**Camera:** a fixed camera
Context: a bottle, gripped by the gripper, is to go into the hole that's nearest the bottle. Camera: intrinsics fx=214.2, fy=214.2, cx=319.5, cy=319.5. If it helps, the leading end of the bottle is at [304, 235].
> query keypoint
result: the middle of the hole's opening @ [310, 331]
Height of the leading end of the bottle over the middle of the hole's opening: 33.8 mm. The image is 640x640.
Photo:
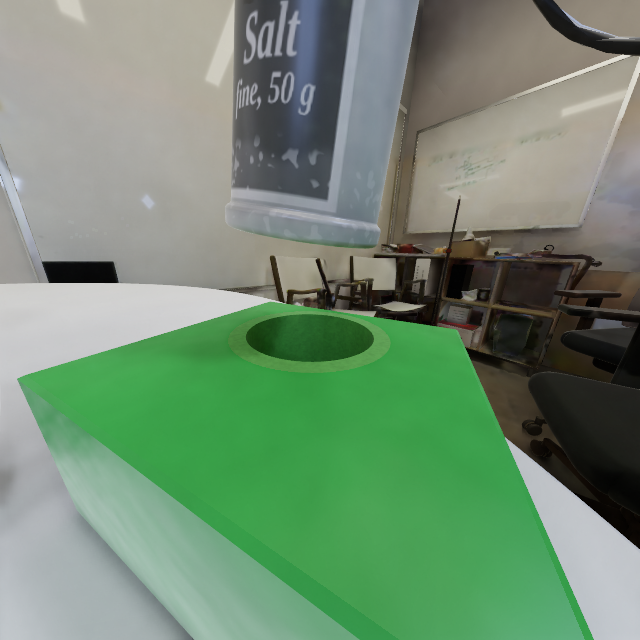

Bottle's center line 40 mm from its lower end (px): [323, 57]
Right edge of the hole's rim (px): [371, 332]
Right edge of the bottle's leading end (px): [373, 245]
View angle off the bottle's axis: 86°
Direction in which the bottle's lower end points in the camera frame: [-0.14, 0.90, 0.42]
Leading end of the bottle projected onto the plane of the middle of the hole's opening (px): [303, 334]
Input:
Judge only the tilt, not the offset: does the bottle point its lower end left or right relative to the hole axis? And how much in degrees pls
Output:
Left, 6°
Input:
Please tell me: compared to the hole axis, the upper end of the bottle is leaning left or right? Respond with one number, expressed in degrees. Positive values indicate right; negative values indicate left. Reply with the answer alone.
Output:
6
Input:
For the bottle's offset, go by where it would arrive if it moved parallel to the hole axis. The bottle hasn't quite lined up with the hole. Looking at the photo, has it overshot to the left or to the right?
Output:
It has overshot to the left.
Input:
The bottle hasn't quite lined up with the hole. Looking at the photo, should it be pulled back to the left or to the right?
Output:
It should be pulled back to the right.
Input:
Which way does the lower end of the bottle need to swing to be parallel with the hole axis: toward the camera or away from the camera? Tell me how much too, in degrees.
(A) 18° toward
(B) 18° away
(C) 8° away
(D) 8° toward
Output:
D
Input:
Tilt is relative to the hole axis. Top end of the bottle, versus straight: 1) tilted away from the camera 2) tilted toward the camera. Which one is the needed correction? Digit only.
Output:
1
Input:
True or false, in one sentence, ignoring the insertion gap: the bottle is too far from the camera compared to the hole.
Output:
False, it is not too far from the camera.
